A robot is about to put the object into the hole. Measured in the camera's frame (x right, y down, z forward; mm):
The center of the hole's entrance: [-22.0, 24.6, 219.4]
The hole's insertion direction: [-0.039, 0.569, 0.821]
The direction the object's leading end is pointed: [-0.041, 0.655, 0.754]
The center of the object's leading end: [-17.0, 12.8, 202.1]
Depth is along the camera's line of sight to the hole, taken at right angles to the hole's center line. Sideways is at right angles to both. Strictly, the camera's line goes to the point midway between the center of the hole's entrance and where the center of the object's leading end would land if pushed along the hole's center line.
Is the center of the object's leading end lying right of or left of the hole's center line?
right
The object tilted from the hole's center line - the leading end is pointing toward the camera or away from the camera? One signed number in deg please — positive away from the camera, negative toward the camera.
-6
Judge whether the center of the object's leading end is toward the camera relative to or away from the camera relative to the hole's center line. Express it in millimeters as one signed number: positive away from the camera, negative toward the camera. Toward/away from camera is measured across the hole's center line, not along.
-1
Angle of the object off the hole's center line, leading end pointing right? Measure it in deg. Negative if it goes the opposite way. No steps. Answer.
-1
